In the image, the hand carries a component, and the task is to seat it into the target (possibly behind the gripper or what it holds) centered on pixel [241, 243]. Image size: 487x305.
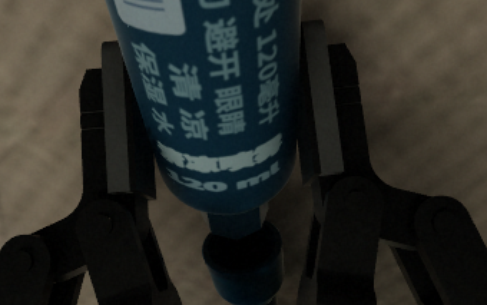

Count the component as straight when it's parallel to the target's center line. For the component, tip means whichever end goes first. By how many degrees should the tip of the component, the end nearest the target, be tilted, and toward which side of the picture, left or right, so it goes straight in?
3° to the right

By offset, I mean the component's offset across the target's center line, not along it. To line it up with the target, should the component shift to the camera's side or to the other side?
the camera's side

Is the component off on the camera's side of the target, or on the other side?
the other side

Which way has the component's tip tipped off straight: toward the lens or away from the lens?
Away from the lens, by 14°.
